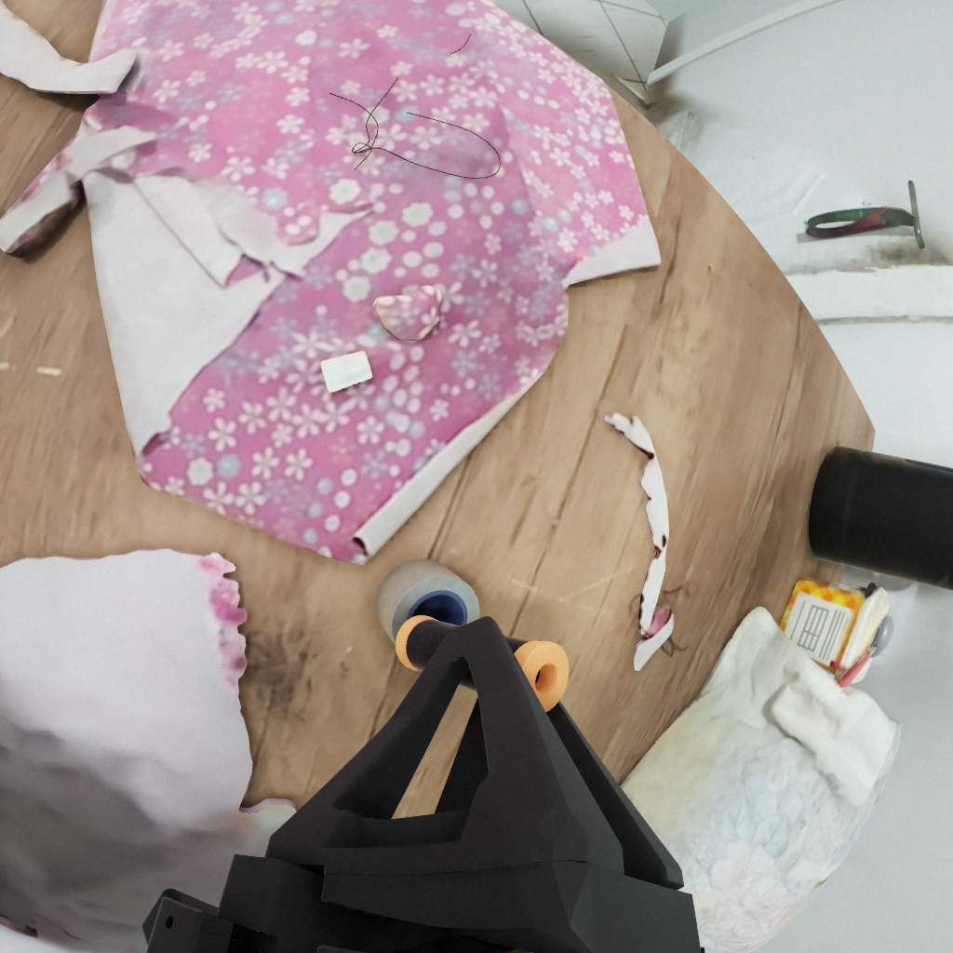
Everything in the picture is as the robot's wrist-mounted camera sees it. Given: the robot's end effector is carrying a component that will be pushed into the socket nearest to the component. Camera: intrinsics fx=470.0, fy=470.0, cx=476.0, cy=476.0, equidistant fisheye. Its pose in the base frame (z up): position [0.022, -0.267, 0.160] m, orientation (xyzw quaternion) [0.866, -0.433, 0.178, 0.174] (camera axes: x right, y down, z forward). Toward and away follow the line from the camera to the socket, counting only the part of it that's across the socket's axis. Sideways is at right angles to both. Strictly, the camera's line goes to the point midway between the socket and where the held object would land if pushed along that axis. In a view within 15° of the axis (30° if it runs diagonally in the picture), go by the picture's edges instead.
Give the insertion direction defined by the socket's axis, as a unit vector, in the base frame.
[0.00, 0.00, -1.00]
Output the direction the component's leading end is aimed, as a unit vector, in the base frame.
[-0.33, 0.05, -0.94]
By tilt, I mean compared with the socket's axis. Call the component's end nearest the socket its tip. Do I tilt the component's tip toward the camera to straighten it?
Yes.
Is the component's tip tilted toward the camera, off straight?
No.
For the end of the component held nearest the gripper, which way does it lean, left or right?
right
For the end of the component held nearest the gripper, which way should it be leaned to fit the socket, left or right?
left
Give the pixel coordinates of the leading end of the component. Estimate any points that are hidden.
(418, 642)
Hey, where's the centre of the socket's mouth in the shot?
(437, 621)
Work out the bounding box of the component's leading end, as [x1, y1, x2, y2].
[394, 615, 441, 668]
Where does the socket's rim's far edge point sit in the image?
(452, 638)
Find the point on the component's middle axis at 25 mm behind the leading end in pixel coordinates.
(465, 656)
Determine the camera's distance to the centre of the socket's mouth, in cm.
17.0 cm
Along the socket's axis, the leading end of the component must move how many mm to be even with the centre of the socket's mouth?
6.8 mm
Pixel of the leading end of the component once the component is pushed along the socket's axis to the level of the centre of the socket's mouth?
(411, 633)
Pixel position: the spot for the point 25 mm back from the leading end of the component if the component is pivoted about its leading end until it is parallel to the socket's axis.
(449, 679)
